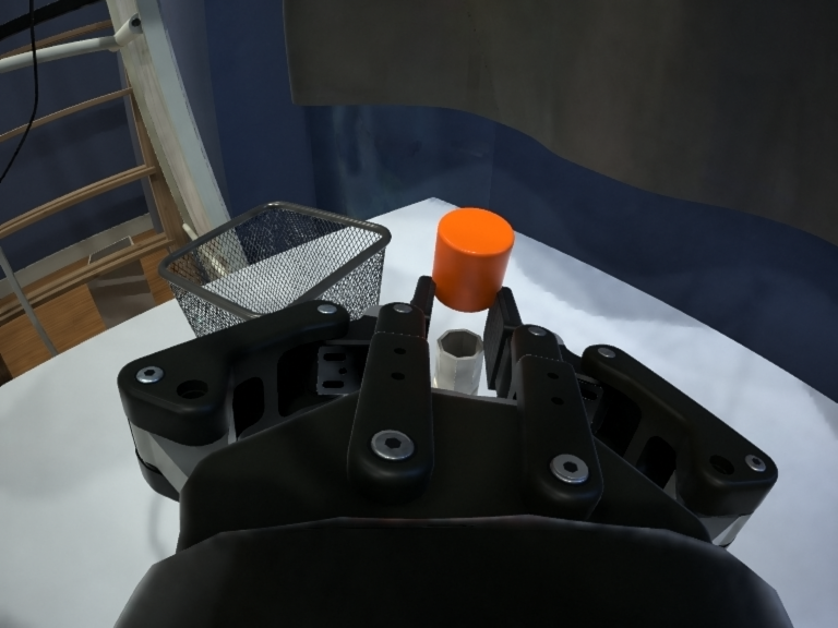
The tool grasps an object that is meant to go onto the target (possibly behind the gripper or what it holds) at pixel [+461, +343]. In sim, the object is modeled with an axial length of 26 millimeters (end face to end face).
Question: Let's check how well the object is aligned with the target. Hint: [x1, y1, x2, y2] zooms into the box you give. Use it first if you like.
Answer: [370, 170, 610, 410]
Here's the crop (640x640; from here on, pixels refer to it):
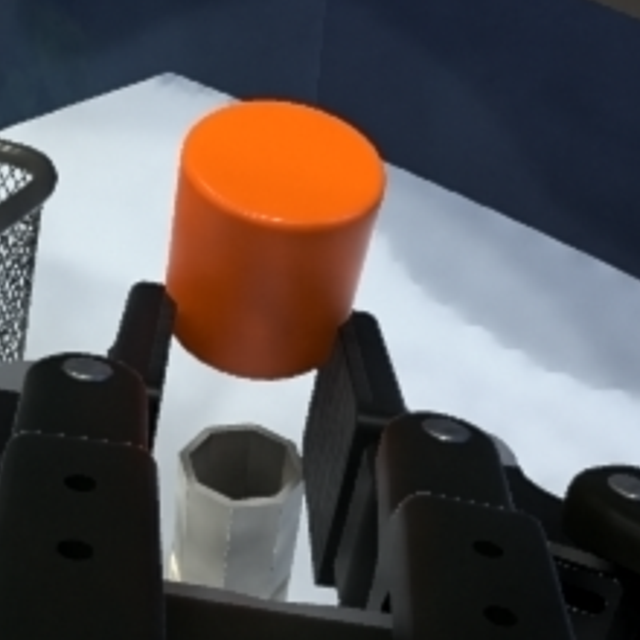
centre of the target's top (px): (243, 463)
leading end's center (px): (254, 315)
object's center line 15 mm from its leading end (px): (271, 230)
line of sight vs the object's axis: 46 deg
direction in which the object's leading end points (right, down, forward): [-0.06, 0.66, 0.75]
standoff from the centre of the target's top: 27.4 mm
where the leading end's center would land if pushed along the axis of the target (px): (239, 470)
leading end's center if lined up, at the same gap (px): (258, 308)
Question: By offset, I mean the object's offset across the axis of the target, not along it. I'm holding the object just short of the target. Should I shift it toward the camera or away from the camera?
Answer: I should shift it away from the camera.
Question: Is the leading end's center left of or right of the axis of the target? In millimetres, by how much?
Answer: left, 0.5 mm
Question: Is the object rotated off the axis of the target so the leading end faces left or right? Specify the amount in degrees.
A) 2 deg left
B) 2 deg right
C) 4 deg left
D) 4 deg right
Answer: C
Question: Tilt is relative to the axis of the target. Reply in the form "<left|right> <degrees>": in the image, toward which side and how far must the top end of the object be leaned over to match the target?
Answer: left 4
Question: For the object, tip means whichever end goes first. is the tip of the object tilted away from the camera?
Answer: yes
